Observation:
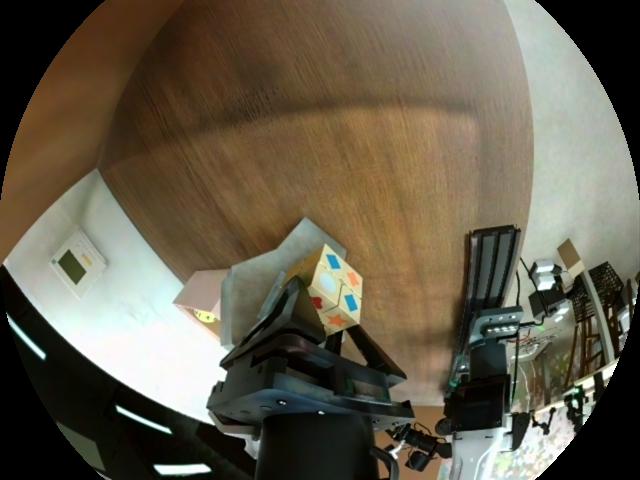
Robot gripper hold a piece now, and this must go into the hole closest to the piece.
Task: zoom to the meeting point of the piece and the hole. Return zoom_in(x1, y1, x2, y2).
zoom_in(220, 230, 390, 400)
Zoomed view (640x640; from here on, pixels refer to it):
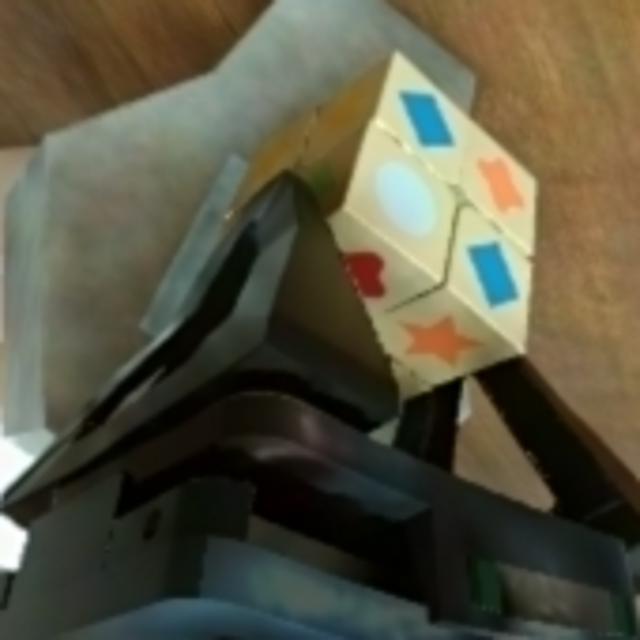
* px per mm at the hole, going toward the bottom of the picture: 4.1
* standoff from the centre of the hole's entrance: 8.4 mm
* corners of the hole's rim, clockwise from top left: (232, 152), (389, 262), (323, 436), (137, 326)
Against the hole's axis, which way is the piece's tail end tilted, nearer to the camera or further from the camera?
further
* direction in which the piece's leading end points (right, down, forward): [-0.69, 0.52, 0.51]
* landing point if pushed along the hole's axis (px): (284, 288)
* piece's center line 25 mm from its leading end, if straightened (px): (360, 253)
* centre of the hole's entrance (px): (275, 293)
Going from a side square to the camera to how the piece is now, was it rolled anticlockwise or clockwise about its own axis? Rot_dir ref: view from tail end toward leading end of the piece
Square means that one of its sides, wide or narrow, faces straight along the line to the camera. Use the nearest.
anticlockwise
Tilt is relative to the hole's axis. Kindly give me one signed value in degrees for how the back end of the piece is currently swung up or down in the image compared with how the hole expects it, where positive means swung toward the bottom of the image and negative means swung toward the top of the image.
-2.3°
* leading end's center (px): (301, 280)
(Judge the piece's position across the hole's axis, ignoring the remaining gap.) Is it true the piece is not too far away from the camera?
No
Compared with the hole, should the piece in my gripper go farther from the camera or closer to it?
It should go closer to the camera.
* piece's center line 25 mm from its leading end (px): (374, 241)
